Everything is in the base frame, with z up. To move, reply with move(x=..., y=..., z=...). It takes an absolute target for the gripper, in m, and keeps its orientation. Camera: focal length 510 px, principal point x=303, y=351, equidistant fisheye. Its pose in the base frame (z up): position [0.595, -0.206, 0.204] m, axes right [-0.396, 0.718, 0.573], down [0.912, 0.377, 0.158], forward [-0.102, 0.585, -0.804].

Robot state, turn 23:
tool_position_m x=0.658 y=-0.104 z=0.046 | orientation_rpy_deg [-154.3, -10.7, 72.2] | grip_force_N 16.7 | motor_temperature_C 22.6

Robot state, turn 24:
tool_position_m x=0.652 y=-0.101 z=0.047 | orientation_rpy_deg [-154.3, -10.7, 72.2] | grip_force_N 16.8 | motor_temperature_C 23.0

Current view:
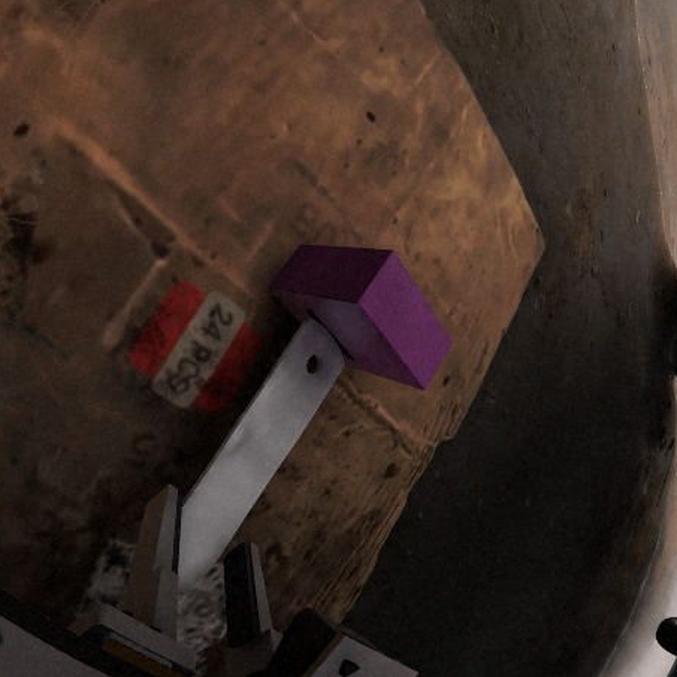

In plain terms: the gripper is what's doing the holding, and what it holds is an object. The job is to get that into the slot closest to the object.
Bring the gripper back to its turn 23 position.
move(x=0.658, y=-0.104, z=0.046)
